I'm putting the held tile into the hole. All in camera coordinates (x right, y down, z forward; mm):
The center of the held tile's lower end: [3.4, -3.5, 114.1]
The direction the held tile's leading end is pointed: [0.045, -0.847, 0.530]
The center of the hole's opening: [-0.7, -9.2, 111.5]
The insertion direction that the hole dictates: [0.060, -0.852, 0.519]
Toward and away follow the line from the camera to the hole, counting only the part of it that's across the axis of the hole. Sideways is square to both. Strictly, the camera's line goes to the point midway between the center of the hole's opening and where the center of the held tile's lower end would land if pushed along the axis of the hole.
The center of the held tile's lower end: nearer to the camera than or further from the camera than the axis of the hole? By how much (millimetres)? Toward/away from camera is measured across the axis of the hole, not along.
5.1 mm further
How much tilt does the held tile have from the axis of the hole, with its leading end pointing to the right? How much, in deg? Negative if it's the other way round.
-0.8
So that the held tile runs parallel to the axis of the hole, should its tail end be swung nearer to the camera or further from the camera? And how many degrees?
0.7 degrees further
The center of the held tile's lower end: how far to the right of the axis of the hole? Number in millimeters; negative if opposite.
4.4
